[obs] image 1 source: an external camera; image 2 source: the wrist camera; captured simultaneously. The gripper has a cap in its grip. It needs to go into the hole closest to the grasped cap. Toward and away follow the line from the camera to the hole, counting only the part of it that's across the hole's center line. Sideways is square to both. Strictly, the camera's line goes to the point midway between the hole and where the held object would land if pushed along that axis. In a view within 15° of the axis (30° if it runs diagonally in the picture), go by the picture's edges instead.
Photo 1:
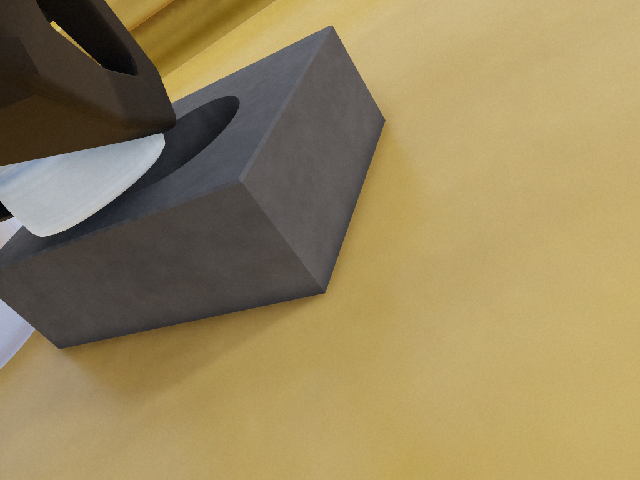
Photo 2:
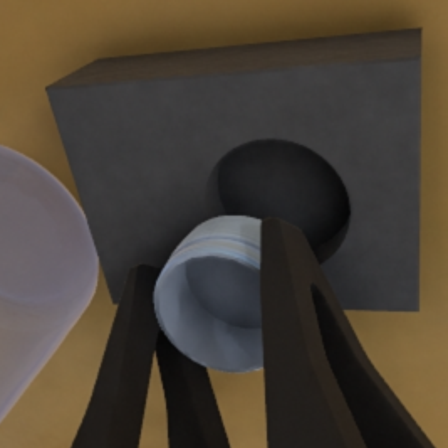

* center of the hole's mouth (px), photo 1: (175, 143)
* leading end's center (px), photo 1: (104, 188)
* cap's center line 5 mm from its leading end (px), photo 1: (88, 169)
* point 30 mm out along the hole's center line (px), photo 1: (80, 23)
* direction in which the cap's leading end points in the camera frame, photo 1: [0.51, 0.74, 0.44]
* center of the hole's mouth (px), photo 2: (275, 210)
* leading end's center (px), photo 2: (244, 274)
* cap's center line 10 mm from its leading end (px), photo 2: (232, 295)
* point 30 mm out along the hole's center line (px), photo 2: (243, 282)
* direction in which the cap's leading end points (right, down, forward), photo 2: [0.26, -0.48, 0.84]
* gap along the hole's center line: 2.7 mm
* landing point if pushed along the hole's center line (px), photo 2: (246, 268)
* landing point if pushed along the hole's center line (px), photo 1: (113, 198)
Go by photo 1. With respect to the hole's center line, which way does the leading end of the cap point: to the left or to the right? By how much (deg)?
1.6° left
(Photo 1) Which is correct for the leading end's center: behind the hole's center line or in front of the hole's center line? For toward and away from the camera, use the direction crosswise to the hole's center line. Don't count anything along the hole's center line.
in front
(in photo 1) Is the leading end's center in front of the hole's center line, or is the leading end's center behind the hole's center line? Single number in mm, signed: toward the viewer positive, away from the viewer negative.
4.1
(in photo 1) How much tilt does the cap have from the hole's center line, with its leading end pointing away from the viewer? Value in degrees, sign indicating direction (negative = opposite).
-3.5
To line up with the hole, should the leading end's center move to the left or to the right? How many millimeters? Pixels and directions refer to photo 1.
17.8 mm right
